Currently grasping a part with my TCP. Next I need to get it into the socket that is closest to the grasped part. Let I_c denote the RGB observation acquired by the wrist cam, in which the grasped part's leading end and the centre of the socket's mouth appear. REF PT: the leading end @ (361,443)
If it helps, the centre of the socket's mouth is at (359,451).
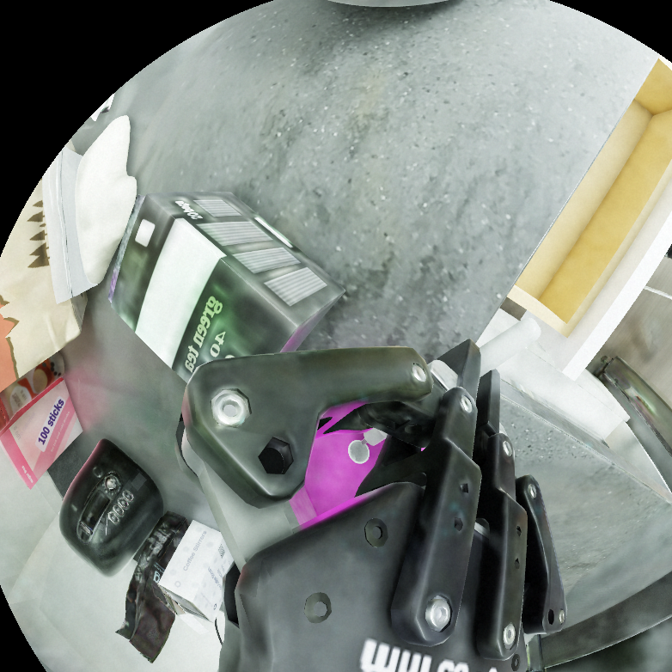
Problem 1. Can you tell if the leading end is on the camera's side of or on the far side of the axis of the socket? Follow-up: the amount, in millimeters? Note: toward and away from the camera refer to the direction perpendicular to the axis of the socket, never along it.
far side, 2 mm

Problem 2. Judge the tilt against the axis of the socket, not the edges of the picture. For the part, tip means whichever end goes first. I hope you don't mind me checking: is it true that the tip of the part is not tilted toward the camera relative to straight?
No

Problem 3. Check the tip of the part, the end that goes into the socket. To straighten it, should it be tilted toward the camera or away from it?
Away from it

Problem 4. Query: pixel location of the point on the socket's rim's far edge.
(366,447)

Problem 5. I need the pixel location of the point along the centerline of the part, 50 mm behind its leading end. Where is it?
(435,393)

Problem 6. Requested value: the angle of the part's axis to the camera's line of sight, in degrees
51.0°

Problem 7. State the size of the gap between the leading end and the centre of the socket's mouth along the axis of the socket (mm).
2 mm

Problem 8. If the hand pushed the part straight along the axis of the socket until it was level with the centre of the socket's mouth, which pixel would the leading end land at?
(359,444)

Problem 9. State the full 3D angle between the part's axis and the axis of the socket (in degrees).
18.3°
